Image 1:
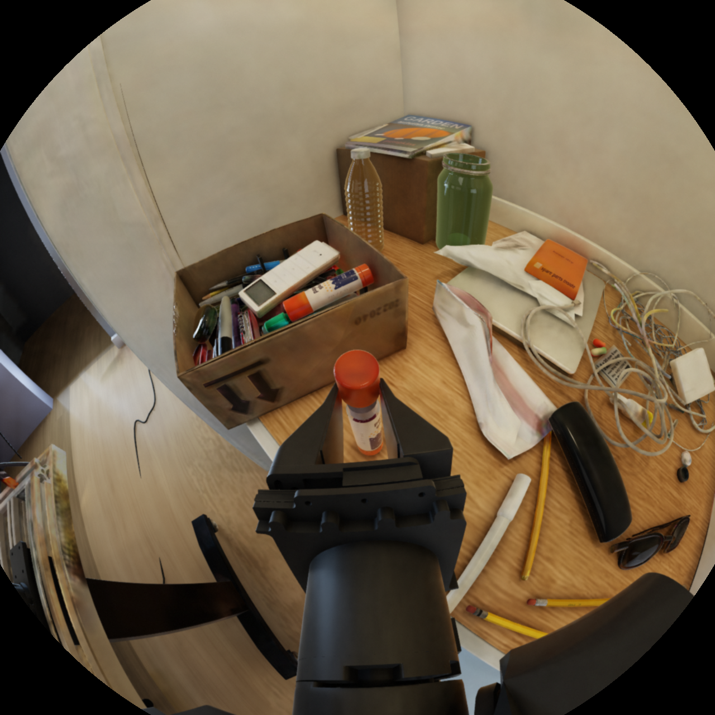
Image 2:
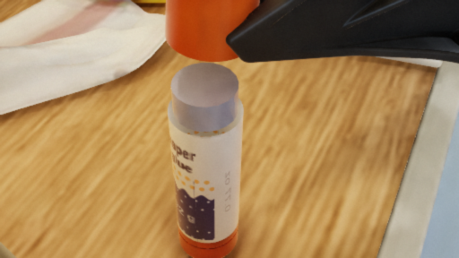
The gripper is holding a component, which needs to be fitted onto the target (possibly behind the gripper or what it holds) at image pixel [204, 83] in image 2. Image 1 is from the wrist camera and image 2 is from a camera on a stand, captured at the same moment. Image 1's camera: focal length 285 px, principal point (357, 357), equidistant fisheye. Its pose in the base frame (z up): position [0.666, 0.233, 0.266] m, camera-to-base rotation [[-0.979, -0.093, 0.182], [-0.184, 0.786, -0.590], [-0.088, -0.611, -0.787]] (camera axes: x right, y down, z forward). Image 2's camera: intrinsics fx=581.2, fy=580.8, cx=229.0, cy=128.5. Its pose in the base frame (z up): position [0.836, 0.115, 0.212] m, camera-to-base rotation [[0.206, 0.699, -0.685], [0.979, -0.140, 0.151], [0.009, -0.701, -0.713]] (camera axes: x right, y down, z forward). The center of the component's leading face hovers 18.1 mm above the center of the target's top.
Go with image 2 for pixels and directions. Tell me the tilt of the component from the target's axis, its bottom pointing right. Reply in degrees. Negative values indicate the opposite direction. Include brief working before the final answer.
Bottom at (209, 36)
10 mm back along its center line: (212, 6)
If it were straight, that would be at (209, 7)
The difference has a component of 2.9 px right
At about 3.47 px/mm, that's 2.9 / 3.47 = 0.8 mm
Its top leans asin(0.8 / 10) = 5° that way, so its bottom points left
Answer: -5

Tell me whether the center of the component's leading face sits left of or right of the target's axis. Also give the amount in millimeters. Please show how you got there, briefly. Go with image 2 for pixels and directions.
Bottom at (209, 36), target at (204, 83)
Gap along the axis ≈ 18.1 mm
Pushed straight on, it lands at (210, 81)
Its miss has a component of 5.8 px right
Scale that way ≈ 3.11 px/mm
Offset = 5.8 / 3.11 = 1.9 mm
Answer: Right, 1.9 mm

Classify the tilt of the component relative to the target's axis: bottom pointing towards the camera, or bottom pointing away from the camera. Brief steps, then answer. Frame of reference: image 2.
Bottom at (209, 36)
10 mm back along its center line: (212, 6)
If it were straight, that would be at (209, 7)
The difference has a component of 1.1 px away from the camera
At about 1.96 px/mm, that's 1.1 / 1.96 = 0.6 mm
Its top leans asin(0.6 / 10) = 3° that way, so its bottom points towards the camera
Answer: Towards

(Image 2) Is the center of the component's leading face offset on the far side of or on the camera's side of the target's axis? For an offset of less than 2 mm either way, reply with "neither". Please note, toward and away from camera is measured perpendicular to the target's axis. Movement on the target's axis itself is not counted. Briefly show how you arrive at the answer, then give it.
Image 2: bottom at (209, 36), target at (204, 83)
Image 1: bottom at (359, 389), target at (361, 399)
Let g be the gap along the axis, d the offset away from image 2's camera, and s the offset to the right in image 2
s ≈ 1.9 mm
In image 2 it looks 14.2 mm out along the axis: 0.75 g + 0.66 d = 14.2
In image 1 it looks -0.1 mm across the axis (right is positive): 0.89 d - 0.46 s = -0.1
Solving: g = 18.2 mm, d = 0.9 mm
Answer: neither
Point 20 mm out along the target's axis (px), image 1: (359, 384)
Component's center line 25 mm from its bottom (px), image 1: (357, 370)
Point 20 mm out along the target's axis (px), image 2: (203, 32)
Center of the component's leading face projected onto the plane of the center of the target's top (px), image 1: (361, 402)
